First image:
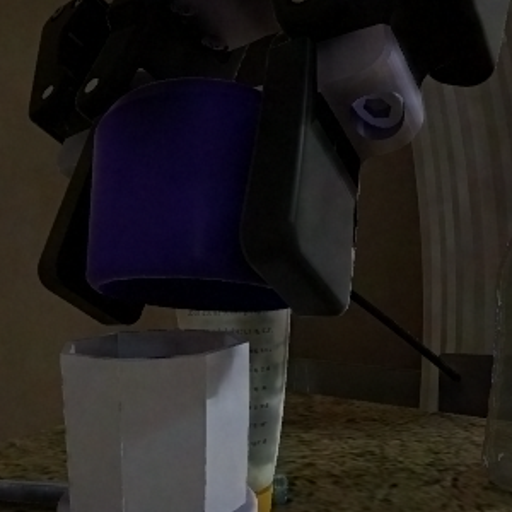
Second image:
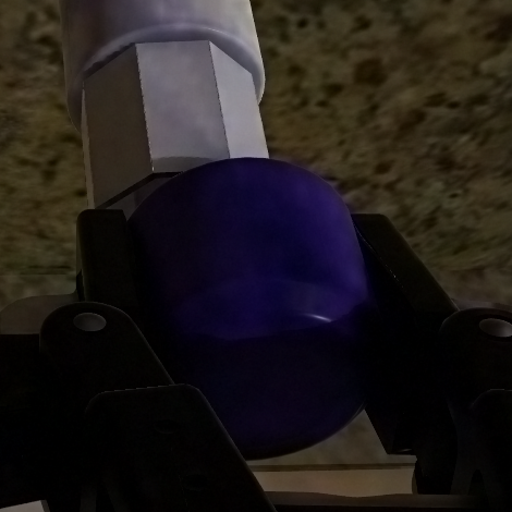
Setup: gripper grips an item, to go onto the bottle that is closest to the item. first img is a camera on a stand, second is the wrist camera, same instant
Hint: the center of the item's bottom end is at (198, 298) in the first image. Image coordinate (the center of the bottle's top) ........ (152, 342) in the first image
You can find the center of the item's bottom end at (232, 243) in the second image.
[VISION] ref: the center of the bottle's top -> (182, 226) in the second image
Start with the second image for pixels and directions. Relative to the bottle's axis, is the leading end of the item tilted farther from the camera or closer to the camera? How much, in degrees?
Farther, 14°

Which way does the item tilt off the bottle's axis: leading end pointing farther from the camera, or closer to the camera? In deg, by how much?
Farther, 14°

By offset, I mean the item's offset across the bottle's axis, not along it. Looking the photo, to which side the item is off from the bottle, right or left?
Right

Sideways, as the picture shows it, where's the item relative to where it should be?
Too far right

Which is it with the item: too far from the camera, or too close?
Too close to the camera, 3 mm.

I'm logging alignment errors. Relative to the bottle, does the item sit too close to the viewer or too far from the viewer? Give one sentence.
It sits too close to the viewer.
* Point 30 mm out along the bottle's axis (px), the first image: (139, 157)
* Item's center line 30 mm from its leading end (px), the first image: (203, 125)
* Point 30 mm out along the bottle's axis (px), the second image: (206, 390)
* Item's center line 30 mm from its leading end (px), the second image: (262, 390)
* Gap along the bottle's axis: 7 mm
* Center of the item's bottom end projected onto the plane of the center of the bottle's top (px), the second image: (226, 209)
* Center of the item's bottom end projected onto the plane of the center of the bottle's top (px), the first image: (200, 340)

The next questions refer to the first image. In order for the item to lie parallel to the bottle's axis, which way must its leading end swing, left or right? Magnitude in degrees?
Right, 7°

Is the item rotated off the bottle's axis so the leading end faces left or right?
Left

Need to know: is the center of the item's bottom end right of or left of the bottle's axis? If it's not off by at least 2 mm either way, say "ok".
Right
